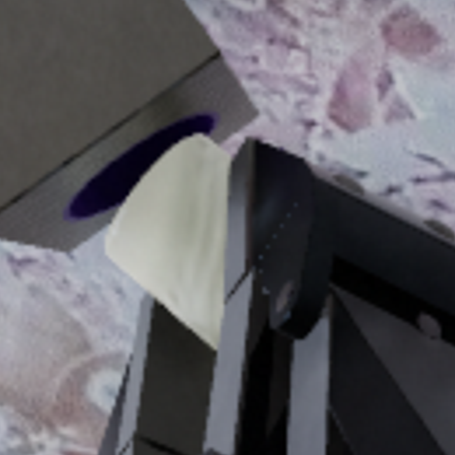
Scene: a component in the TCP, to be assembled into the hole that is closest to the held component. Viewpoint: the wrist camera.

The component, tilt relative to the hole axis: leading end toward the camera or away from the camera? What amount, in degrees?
away, 0.9°
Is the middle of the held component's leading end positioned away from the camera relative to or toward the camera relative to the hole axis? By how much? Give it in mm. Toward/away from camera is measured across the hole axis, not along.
Hard to tell from this view: somewhere between 2 mm toward and 9 mm away. I'd look again from closer, or from another side.
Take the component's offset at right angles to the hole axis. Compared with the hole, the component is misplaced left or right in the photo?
Left
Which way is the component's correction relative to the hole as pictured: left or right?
Right
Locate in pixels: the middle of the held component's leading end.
x=151, y=190
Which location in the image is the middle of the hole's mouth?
x=142, y=167
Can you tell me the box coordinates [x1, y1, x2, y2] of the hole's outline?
[68, 114, 213, 218]
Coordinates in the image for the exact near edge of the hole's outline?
x=130, y=148
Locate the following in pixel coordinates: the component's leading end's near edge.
x=140, y=175
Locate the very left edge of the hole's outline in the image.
x=69, y=216
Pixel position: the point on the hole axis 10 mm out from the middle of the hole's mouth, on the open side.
x=175, y=215
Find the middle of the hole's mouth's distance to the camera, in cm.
18.6 cm
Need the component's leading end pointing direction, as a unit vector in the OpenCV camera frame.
[-0.77, -0.58, 0.27]
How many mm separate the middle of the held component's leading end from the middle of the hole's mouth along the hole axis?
4 mm
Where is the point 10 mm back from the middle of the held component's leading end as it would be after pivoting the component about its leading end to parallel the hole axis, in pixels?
x=184, y=239
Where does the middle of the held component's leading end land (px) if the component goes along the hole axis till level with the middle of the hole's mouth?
x=139, y=172
